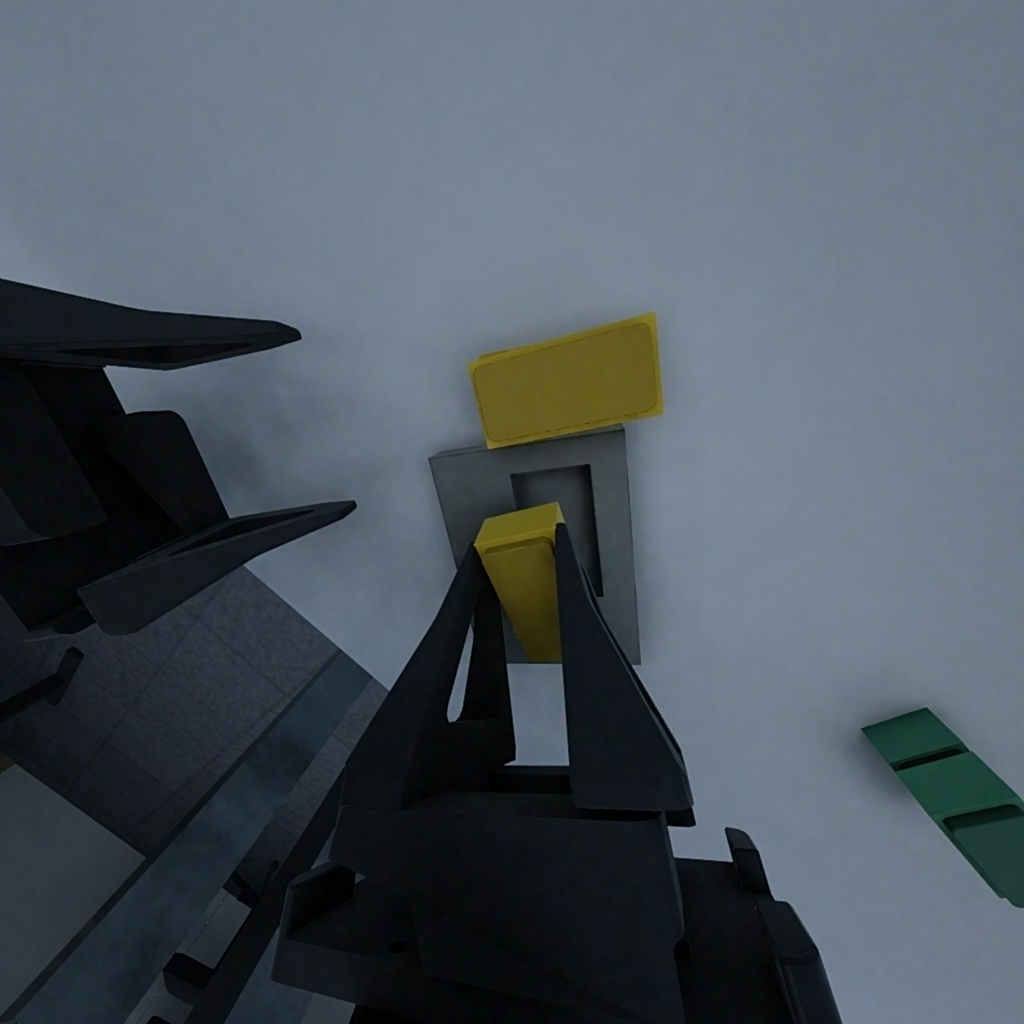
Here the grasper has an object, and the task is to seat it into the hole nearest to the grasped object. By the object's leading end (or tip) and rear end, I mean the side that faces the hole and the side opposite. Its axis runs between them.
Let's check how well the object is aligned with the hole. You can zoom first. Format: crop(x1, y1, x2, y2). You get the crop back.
crop(420, 400, 690, 670)
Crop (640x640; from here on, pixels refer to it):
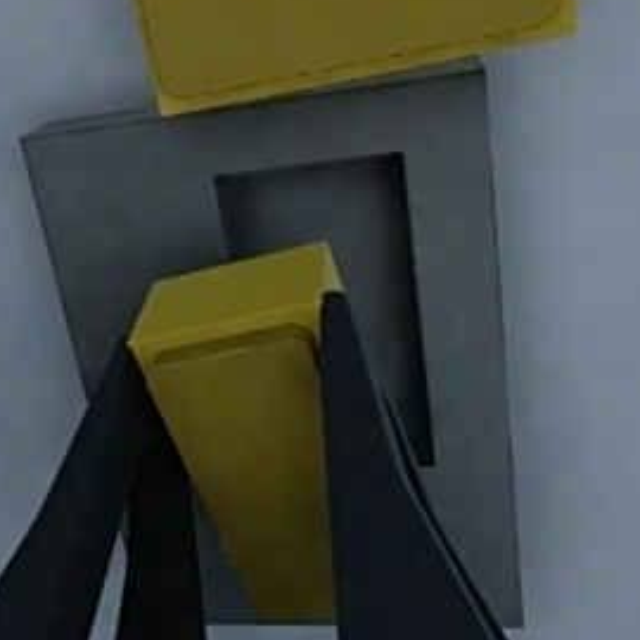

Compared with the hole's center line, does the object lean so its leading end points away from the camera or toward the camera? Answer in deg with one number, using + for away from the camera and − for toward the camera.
-8

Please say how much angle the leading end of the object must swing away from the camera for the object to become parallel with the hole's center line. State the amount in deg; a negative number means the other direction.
8

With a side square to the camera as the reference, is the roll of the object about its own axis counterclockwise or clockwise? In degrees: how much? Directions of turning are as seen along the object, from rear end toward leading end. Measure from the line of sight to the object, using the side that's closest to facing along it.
23 deg counterclockwise

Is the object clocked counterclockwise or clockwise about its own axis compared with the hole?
counterclockwise

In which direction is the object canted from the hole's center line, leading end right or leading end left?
left

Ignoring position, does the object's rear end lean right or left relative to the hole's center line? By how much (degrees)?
3 deg right

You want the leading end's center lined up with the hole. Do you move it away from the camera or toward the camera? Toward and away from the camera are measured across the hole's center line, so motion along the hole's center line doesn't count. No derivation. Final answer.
toward

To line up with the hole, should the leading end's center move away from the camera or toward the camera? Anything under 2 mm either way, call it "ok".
toward

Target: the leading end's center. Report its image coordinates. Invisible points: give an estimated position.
(293, 405)

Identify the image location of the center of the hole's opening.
(328, 326)

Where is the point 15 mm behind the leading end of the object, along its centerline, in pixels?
(286, 461)

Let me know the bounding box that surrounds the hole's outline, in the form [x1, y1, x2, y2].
[212, 150, 435, 472]

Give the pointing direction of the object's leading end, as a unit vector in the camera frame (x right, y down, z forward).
[0.16, -0.49, 0.86]

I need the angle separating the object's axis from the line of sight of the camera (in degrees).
39

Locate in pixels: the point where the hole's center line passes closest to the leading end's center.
(321, 370)

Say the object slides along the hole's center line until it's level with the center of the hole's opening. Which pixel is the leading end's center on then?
(303, 358)
